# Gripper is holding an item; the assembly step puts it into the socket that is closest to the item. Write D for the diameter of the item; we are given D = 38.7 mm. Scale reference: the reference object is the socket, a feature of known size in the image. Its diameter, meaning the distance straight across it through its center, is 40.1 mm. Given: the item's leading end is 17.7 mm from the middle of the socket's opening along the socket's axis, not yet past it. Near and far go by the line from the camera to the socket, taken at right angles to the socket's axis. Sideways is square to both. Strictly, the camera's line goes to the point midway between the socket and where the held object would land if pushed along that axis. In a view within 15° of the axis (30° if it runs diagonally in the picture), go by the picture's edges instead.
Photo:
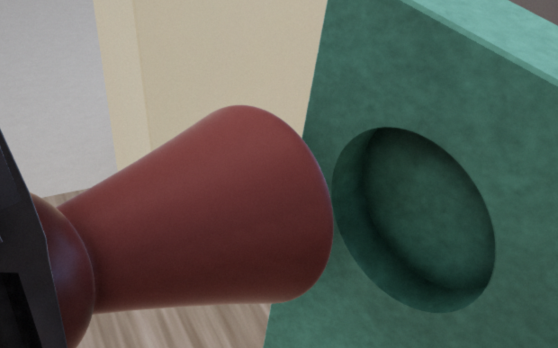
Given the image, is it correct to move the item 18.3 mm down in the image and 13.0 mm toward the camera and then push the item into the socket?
No. Swing the item's rear end 7 degrees down in the image and 5 degrees away from the camera, pivoting on its leading end. Then make that move, and slide it straight in.
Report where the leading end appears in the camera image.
(262, 202)
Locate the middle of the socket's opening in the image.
(408, 222)
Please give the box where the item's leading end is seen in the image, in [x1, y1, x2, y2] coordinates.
[195, 103, 338, 296]
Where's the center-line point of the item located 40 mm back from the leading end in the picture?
(73, 270)
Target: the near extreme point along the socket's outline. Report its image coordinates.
(476, 186)
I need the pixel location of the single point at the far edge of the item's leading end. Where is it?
(209, 237)
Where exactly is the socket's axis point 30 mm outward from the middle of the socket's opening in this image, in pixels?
(304, 294)
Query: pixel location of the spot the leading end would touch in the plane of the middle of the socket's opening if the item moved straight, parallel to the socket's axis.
(324, 168)
